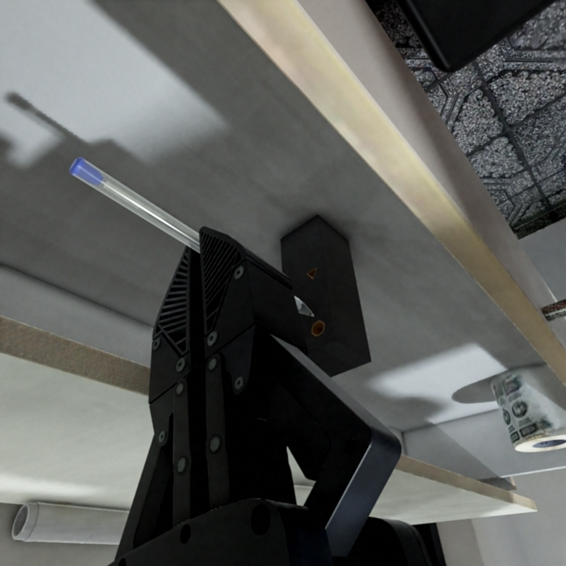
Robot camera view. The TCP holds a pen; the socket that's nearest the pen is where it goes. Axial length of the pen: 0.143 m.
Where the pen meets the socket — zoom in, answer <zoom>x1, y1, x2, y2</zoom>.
<zoom>280, 260, 380, 360</zoom>
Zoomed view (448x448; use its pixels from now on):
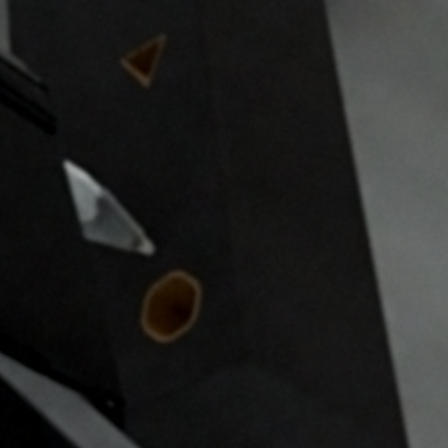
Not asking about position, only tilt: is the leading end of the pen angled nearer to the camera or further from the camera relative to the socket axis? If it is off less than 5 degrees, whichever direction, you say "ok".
ok
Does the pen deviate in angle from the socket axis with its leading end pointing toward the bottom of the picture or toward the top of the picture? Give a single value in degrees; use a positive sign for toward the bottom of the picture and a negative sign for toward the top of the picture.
+1
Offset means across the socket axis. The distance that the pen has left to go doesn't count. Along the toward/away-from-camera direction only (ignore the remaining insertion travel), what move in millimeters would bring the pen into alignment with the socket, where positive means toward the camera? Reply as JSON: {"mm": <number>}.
{"mm": -5.8}
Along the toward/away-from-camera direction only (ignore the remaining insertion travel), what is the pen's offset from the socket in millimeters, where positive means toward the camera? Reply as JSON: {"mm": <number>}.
{"mm": 5.8}
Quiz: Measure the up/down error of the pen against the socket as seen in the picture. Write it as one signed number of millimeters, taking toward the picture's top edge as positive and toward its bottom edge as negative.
+5.1 mm
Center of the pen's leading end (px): (150, 249)
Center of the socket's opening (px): (170, 306)
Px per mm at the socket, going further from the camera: 5.2
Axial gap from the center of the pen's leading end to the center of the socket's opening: 14.2 mm
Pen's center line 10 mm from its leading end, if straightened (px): (101, 220)
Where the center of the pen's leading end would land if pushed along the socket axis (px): (215, 289)
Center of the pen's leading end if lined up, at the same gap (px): (105, 268)
